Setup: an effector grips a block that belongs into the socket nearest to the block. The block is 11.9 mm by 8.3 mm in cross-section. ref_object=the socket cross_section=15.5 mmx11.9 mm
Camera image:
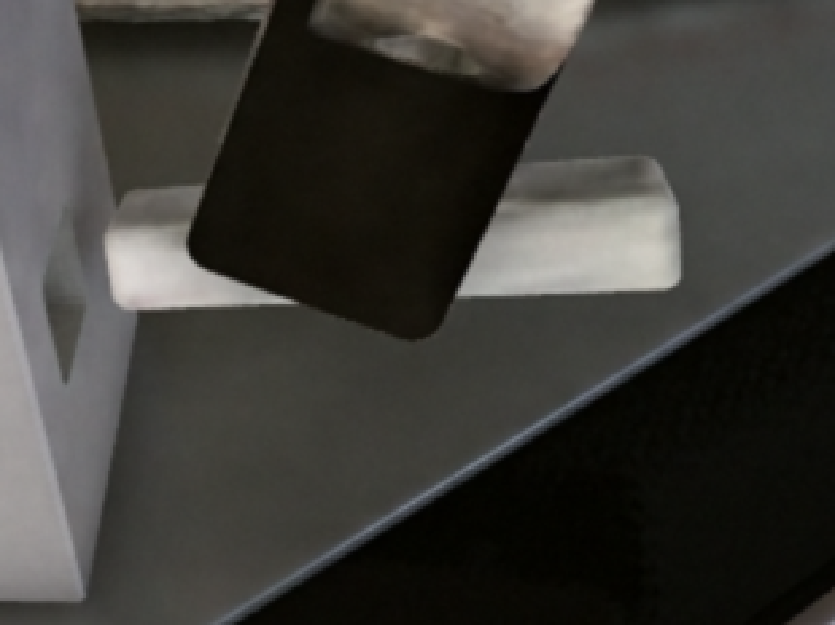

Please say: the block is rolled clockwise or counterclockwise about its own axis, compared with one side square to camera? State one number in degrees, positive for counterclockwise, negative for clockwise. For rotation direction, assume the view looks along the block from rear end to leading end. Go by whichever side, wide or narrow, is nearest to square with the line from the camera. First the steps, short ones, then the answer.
Across its leading end, its midline runs from (110, 208) to (123, 288)
Square to the camera, that would run from (114, 205) to (120, 292)
So it's rolled about 22° counterclockwise
Final answer: 22
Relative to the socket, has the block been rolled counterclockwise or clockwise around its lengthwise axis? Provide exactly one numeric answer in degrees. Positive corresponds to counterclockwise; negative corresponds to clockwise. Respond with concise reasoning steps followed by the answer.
Across its leading end, its midline runs from (110, 208) to (123, 288)
Matched to the socket, that would run from (109, 212) to (124, 284)
So it's rolled about 10° clockwise
Final answer: -10
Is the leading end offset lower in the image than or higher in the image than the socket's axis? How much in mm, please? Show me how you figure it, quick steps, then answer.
Leading end at (117, 249), socket at (66, 293)
Gap along the axis ≈ 5.1 mm
Pushed straight in, it lands at (64, 252)
Its miss has a component of 40.9 px up in the image
Scale that way ≈ 10.42 px/mm
Offset = 40.9 / 10.42 = 3.9 mm
Final answer: higher, 3.9 mm
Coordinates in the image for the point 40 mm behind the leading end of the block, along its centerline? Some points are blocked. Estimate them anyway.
(573, 224)
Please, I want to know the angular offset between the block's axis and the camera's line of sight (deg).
77°
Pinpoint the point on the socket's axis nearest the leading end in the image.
(118, 290)
